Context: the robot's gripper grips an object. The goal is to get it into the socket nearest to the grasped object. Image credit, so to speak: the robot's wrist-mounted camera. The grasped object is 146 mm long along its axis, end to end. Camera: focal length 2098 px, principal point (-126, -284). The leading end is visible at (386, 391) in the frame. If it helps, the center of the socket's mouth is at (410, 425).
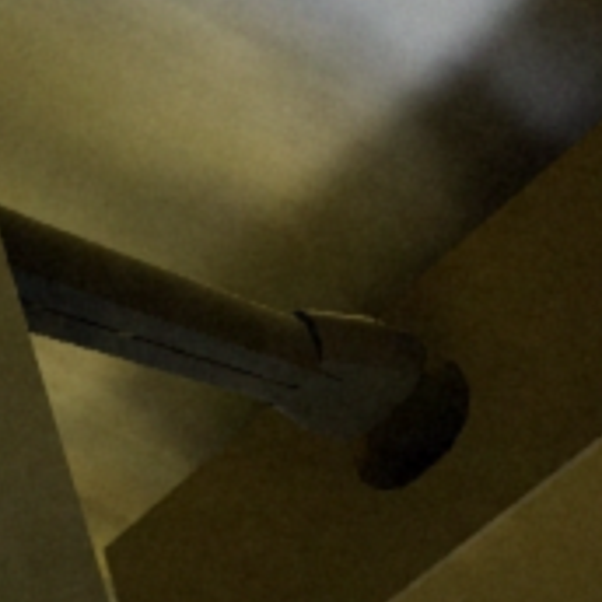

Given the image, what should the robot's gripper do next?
Move the object 2.2 mm down in the image and 2.5 mm toward the camera. Then slide it straight in.

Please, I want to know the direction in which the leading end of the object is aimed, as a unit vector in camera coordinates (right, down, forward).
[0.81, 0.39, 0.45]

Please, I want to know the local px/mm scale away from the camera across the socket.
8.4

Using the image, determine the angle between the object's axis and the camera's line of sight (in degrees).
44

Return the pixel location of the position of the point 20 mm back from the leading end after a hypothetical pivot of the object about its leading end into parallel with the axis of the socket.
(233, 337)

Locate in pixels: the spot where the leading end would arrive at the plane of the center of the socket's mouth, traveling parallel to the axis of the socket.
(396, 395)

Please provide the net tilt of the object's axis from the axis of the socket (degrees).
1
